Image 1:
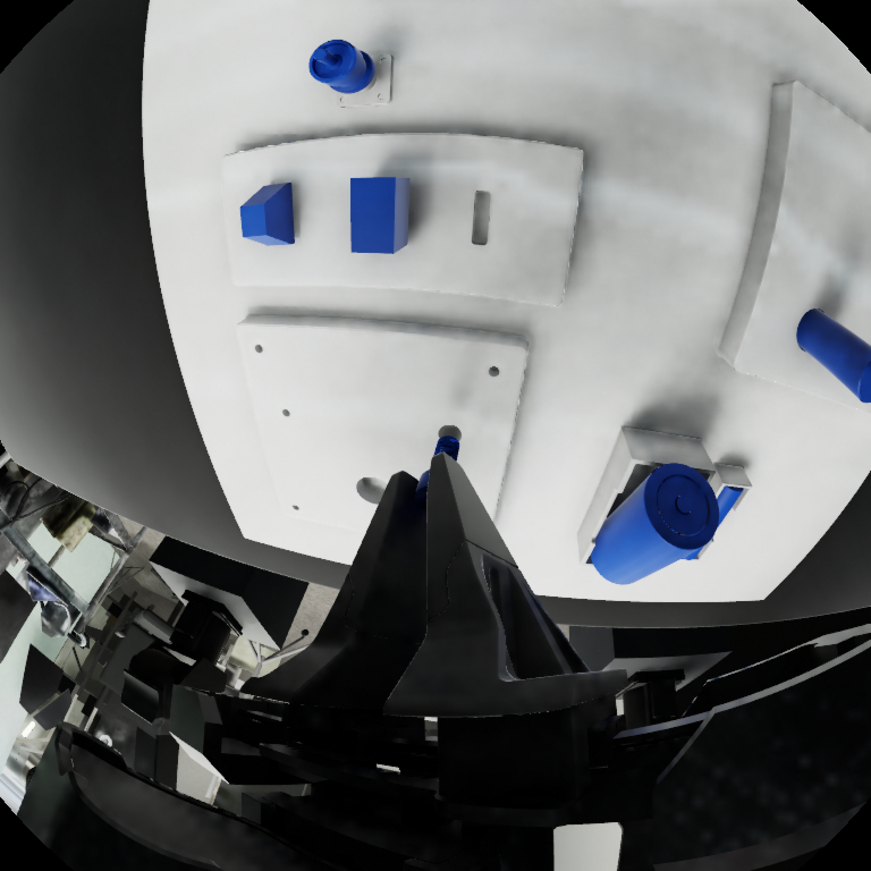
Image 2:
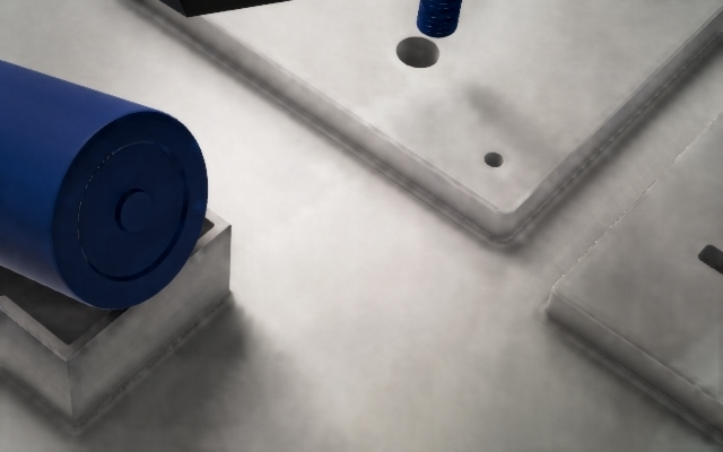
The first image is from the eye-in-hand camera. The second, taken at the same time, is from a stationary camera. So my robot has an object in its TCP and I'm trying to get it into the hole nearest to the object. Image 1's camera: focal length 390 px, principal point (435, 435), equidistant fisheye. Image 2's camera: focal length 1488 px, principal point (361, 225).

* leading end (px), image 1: (448, 444)
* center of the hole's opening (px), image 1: (450, 434)
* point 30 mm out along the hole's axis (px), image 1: (437, 489)
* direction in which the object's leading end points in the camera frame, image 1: [0.17, -0.59, 0.79]
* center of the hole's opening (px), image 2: (418, 51)
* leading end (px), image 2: (436, 25)
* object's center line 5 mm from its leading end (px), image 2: (439, 6)
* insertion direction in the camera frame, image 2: [-0.09, 0.63, 0.77]
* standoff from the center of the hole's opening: 10.4 mm
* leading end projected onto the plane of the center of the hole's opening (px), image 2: (430, 62)
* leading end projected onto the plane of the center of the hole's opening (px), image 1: (452, 427)

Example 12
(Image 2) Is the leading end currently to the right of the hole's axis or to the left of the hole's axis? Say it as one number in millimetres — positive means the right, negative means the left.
2.8

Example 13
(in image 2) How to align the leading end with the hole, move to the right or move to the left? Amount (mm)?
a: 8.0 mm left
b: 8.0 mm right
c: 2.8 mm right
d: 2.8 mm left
d

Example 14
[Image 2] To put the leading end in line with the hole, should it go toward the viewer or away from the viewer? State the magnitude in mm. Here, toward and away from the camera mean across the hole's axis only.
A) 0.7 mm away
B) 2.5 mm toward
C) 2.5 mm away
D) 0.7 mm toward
C
